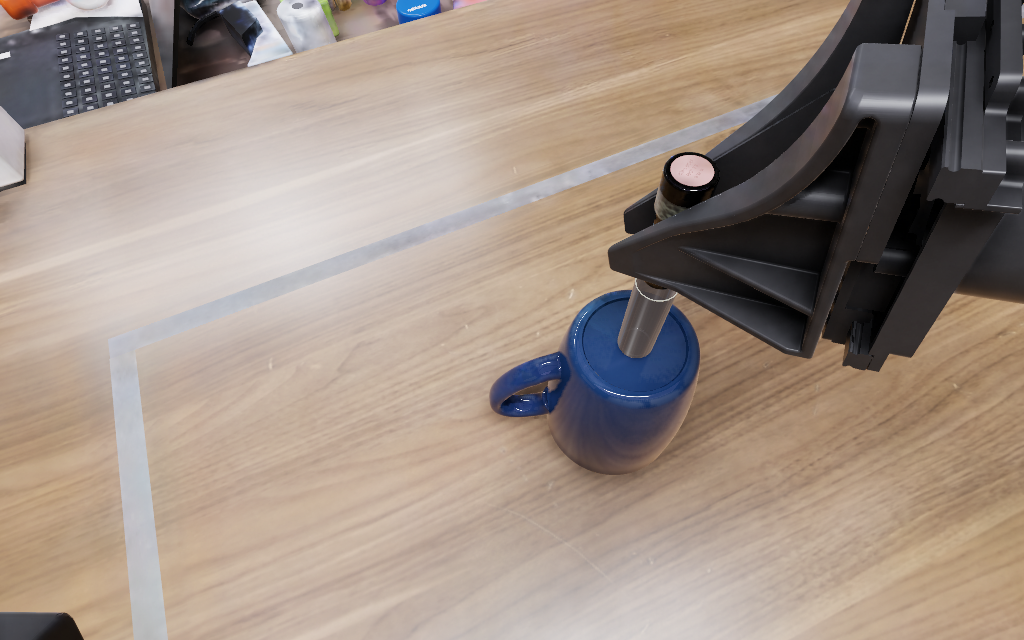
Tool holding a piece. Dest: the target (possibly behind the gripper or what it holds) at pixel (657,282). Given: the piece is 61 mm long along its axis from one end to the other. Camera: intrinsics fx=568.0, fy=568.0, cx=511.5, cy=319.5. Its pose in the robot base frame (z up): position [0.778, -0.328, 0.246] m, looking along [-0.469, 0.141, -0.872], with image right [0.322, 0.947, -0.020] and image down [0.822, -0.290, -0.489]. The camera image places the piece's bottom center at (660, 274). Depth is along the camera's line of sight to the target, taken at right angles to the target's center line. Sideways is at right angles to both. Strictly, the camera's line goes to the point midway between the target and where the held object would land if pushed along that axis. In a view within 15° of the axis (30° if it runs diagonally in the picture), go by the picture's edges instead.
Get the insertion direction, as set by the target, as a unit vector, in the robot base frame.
[0.00, 0.00, -1.00]

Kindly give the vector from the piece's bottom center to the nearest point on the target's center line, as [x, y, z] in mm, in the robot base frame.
[1.7, -1.3, 0.0]

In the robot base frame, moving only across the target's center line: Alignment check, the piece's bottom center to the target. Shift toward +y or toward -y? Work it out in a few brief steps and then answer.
Move to the right ≈ 0.2 mm, along [0.67, 0.74, 0.00]
Move further from the camera ≈ -2.2 mm, along [-0.74, 0.67, 0.00]
y: 0.2 × 0.74 + -2.2 × 0.67 = -1.3 mm
=> -y

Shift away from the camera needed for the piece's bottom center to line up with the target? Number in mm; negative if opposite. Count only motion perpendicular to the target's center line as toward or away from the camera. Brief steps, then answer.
Bottom at (660, 274), target at (657, 282)
Gap along the axis ≈ 2.9 mm
Pushed straight in, it lands at (658, 278)
Its miss has a component of 4.2 px further from the camera
Scale that way ≈ 1.92 px/mm
Offset = 4.2 / 1.92 = 2.2 mm
=> -2.2

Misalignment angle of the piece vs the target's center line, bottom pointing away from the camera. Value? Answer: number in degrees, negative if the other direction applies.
0

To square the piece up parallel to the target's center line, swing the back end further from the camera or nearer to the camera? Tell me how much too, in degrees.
0 deg

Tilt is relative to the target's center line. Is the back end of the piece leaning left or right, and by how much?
Left, 2°

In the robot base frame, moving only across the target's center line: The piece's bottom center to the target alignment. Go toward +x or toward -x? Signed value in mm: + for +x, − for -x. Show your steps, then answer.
Move to the right ≈ 0.2 mm, along [0.67, 0.74, 0.00]
Move further from the camera ≈ -2.2 mm, along [-0.74, 0.67, 0.00]
x: 0.2 × 0.67 + -2.2 × -0.74 = 1.8 mm
=> 1.8

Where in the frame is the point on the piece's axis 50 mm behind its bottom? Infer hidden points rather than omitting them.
(685, 192)

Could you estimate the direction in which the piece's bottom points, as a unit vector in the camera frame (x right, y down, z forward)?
[0.05, 0.50, 0.86]

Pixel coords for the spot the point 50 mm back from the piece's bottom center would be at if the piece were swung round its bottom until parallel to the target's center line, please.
(689, 194)

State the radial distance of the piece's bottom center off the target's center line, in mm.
2.2 mm
